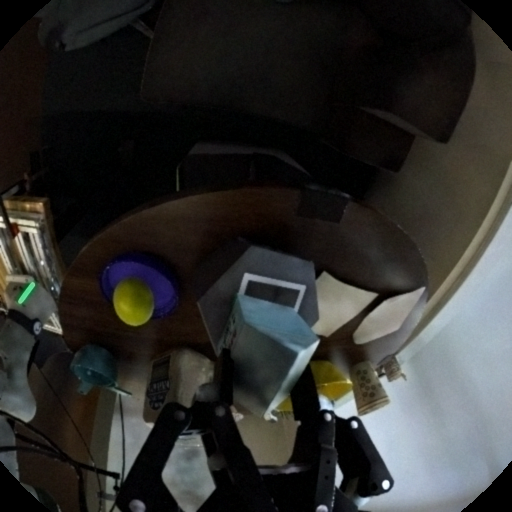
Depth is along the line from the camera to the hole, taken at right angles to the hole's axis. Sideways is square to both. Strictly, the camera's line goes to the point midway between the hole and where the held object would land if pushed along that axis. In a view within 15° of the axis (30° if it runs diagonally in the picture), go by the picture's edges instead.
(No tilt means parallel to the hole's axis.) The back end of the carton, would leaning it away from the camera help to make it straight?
Yes
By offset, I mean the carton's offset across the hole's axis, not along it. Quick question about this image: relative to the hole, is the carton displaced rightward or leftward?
It's displaced leftward.
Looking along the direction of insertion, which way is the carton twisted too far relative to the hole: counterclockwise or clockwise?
clockwise
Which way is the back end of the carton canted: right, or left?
It's canted left.
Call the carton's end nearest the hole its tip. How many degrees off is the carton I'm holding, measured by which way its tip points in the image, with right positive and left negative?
7.5°
